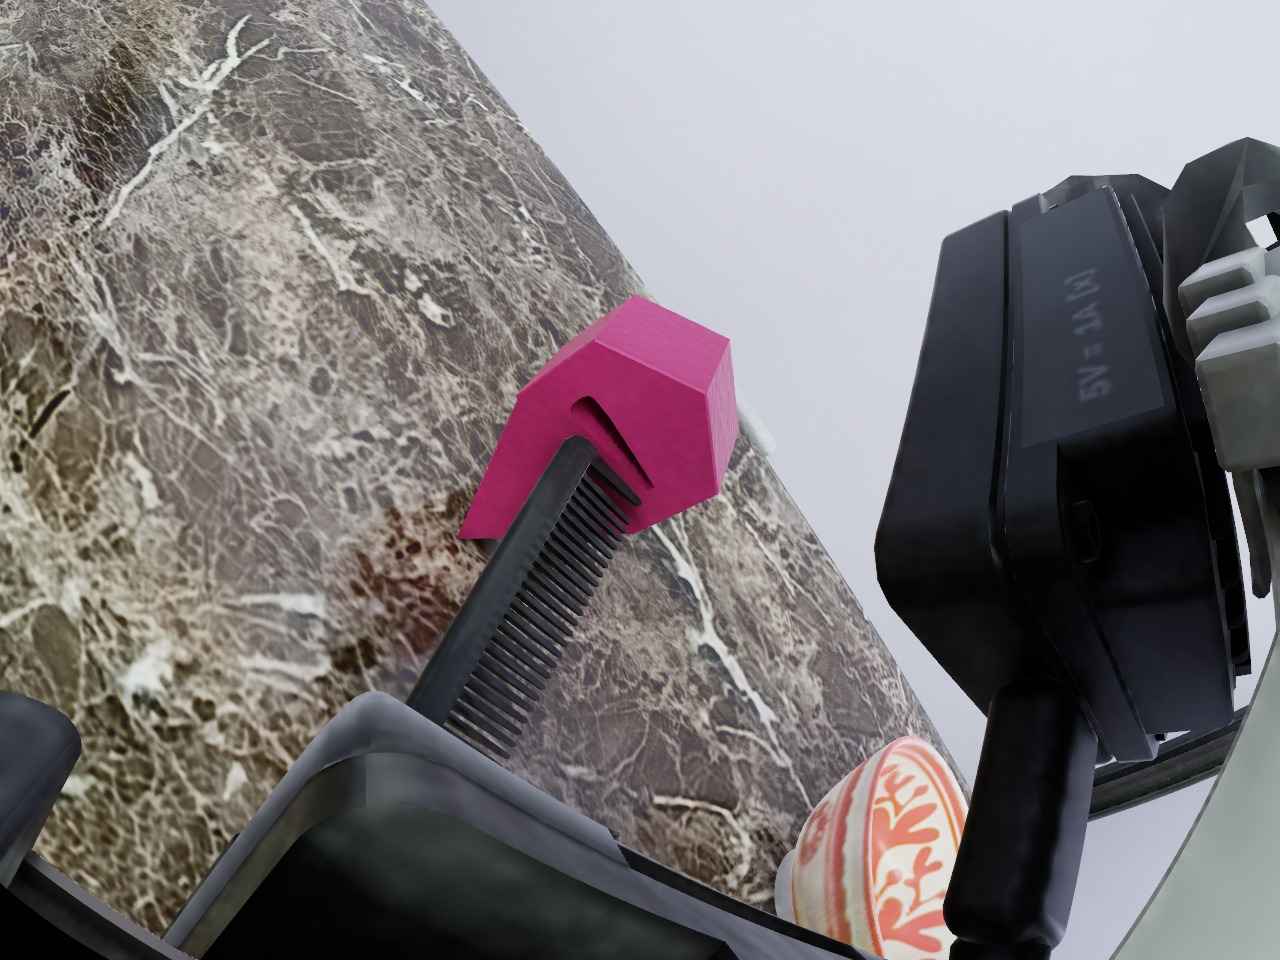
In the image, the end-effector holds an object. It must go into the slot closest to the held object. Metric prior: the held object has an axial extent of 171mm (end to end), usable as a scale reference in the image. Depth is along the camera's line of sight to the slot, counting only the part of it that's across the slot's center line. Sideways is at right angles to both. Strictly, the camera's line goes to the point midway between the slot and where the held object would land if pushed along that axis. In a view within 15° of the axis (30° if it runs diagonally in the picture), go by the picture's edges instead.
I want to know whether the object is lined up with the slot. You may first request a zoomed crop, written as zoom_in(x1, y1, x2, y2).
zoom_in(340, 290, 840, 790)
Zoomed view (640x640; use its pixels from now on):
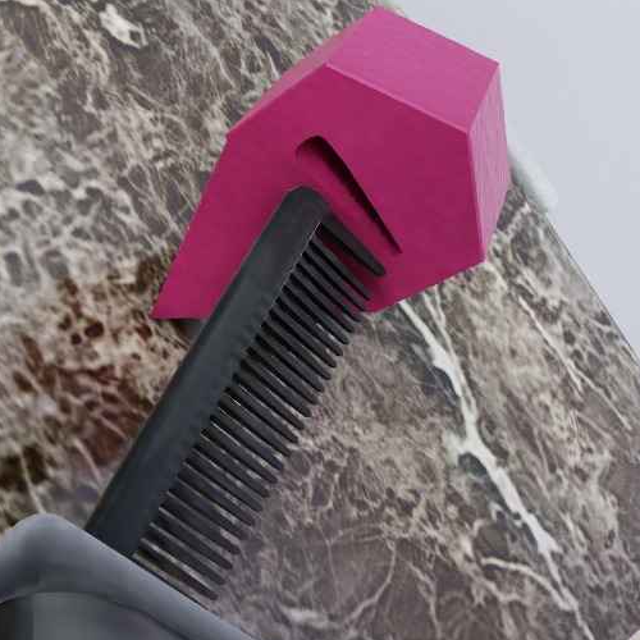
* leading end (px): (343, 227)
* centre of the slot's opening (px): (352, 199)
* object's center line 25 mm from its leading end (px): (287, 331)
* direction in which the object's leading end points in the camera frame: [0.35, -0.71, 0.62]
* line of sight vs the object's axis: 52°
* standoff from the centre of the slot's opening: 6.9 mm
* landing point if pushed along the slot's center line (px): (354, 208)
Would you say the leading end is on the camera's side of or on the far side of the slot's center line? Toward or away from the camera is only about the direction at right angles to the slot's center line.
far side
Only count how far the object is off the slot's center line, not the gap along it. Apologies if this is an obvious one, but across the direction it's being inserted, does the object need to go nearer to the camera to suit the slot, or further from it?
nearer
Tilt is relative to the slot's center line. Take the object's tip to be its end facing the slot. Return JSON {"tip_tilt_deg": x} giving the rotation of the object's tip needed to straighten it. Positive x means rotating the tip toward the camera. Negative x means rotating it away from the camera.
{"tip_tilt_deg": -13}
